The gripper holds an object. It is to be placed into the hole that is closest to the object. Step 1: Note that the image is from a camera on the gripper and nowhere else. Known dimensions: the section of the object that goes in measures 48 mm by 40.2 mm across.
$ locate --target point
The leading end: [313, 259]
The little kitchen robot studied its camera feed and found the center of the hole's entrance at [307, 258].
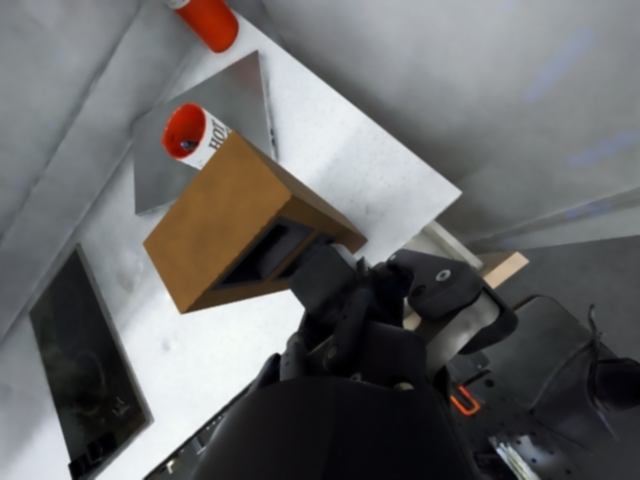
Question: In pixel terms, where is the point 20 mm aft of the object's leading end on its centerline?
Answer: [329, 277]

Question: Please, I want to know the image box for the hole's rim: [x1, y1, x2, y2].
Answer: [276, 236, 334, 277]

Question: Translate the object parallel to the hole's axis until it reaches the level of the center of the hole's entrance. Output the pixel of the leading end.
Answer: [309, 253]

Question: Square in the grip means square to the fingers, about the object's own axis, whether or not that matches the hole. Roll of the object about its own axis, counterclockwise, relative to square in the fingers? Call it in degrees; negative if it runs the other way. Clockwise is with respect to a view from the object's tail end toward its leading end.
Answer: 0

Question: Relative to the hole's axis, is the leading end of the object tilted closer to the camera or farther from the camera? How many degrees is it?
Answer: 4 degrees closer

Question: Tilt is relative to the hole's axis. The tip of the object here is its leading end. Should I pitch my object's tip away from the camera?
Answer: Yes.

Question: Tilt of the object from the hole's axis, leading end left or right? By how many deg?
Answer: 0 degrees

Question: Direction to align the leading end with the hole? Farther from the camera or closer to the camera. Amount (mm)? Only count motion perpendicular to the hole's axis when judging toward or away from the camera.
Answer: Unclear from this view: probably between 4.0 mm farther and 18.0 mm farther. A closer look or another angle would help.
